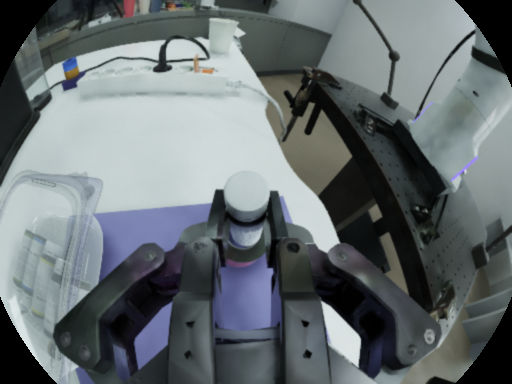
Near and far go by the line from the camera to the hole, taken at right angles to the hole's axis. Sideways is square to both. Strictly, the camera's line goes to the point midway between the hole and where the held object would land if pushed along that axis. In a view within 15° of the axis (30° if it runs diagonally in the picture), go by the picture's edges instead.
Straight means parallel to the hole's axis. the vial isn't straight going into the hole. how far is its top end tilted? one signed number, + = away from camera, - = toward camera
-11°

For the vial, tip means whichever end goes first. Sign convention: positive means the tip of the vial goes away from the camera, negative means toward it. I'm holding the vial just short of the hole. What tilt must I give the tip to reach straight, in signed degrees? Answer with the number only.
-11

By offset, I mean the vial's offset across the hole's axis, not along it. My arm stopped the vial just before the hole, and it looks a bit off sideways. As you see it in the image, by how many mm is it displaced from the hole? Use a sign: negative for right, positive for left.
-3.3 mm

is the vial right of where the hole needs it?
yes

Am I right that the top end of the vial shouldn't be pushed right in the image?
No
